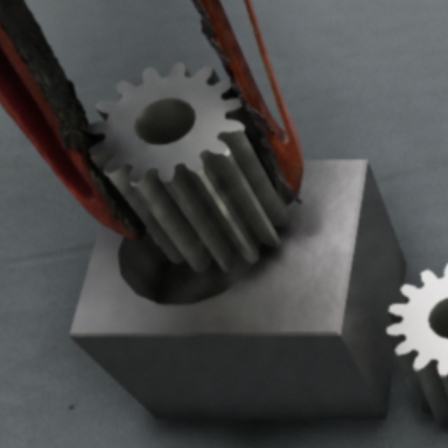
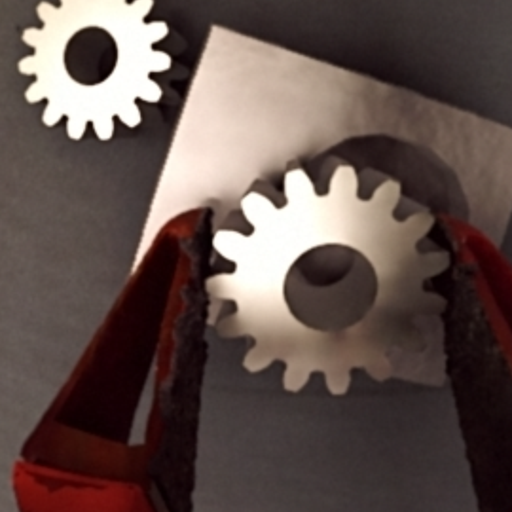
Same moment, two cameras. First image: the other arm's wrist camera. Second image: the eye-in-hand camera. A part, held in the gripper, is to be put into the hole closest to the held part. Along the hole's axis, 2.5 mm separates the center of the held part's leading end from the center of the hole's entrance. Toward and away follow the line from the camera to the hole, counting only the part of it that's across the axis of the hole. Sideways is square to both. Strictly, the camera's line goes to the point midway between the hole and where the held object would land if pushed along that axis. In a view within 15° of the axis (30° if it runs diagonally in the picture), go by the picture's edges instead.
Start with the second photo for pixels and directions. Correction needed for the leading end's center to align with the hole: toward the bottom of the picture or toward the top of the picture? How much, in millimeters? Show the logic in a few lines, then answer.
Leading end at (320, 253), hole at (377, 230)
Gap along the axis ≈ 2.5 mm
Pushed straight in, it lands at (319, 250)
Its miss has a component of 18.1 px toward the bottom of the picture
Scale that way ≈ 4.38 px/mm
Offset = 18.1 / 4.38 = 4.1 mm
=> Up, 4.1 mm
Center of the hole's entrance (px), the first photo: (189, 246)
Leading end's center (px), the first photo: (224, 216)
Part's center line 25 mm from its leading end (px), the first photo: (166, 123)
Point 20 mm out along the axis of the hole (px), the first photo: (140, 176)
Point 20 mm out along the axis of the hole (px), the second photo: (396, 252)
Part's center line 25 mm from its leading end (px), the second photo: (330, 287)
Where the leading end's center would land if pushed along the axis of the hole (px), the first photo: (230, 224)
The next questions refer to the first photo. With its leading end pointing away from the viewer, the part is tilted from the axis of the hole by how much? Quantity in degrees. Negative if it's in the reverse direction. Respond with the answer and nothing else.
1
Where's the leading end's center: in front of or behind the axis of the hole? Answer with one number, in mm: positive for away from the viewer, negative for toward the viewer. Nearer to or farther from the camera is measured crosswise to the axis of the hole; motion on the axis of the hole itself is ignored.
0.2
